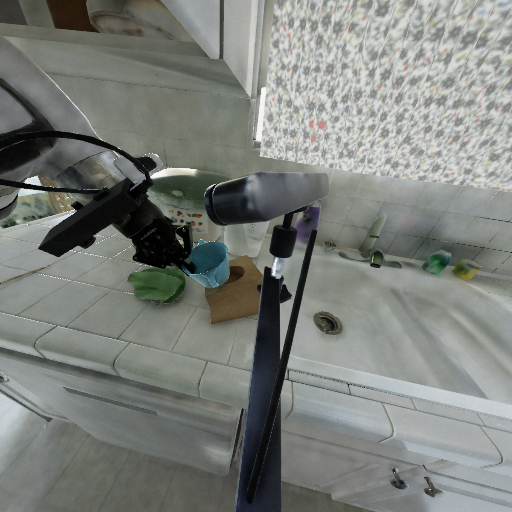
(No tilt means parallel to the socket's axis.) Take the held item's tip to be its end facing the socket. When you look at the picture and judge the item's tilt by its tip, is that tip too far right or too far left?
The tip is too far right.

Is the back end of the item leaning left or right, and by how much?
Left, 6.3°

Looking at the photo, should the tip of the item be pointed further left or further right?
It should be pointed further left.

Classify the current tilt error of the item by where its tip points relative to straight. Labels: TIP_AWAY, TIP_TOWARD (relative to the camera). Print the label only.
TIP_AWAY

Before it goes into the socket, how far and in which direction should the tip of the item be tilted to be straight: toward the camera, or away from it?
17.3° toward the camera

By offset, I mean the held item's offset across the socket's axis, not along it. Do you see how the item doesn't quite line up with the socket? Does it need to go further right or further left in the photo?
It needs to go further right.

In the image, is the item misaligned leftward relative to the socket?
Yes
